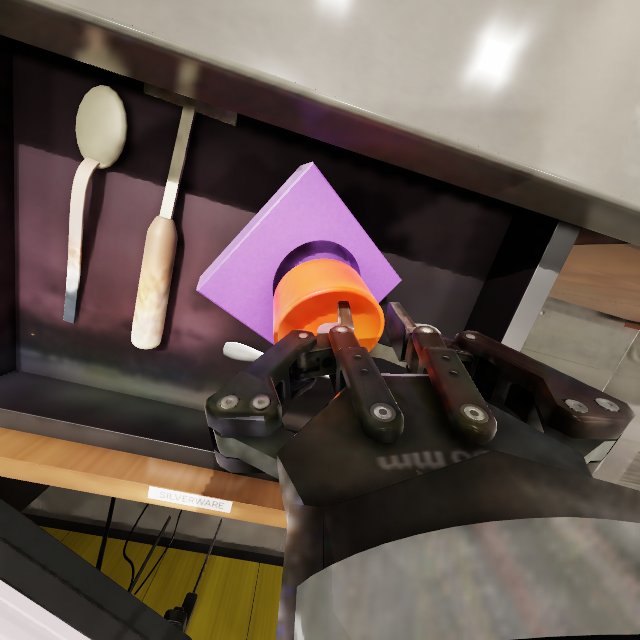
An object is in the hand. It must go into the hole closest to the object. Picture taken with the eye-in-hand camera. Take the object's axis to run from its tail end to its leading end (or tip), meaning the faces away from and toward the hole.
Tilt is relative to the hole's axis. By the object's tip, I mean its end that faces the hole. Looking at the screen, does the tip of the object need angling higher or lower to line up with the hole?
Lower
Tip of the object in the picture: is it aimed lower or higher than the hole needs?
higher
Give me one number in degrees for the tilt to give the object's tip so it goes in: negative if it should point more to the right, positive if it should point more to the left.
+7.1°
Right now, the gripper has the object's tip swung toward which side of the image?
Right
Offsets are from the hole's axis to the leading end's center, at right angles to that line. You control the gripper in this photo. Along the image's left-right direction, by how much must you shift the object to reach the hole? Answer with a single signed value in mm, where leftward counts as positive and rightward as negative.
-2.3 mm
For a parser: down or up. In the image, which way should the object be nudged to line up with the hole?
up
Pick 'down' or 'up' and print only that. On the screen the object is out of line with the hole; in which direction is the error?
down
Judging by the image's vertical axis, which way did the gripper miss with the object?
Down
